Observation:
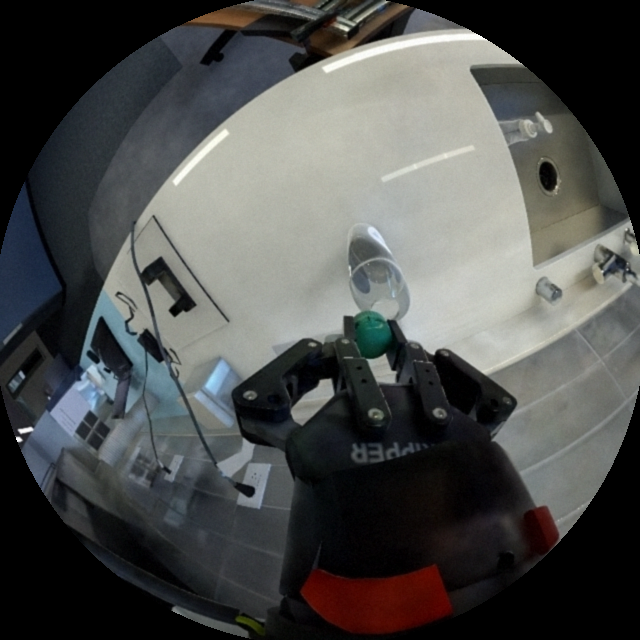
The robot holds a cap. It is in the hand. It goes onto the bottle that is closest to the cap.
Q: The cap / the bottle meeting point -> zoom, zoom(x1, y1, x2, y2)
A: zoom(300, 270, 420, 390)
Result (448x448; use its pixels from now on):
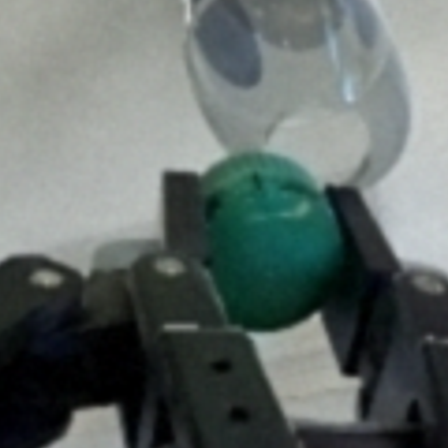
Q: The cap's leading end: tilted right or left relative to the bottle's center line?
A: left
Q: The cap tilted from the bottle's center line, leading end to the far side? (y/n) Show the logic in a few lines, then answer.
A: Leading end at (253, 220)
20 mm back along its center line: (268, 265)
If it were straight, that would be at (258, 284)
The difference has a component of 16.2 px to the near side
At about 4.23 px/mm, that's 16.2 / 4.23 = 3.8 mm
Its rear end leans asin(3.8 / 20) = 11° that way, so its leading end points to the far side
=> yes
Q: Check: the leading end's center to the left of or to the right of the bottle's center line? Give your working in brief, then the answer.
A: Leading end at (253, 220), bottle at (315, 145)
Gap along the axis ≈ 20.2 mm
Pushed straight on, it lands at (248, 166)
Its miss has a component of 69.5 px left
Scale that way ≈ 4.52 px/mm
Offset = 69.5 / 4.52 = 15.4 mm
=> left
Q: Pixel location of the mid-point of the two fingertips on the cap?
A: (251, 222)
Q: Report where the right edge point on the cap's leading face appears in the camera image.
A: (324, 205)
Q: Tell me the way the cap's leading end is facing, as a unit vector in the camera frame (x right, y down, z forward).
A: [0.06, -0.37, 0.93]
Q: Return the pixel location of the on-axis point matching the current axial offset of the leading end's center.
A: (327, 197)
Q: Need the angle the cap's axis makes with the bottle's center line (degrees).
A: 13°
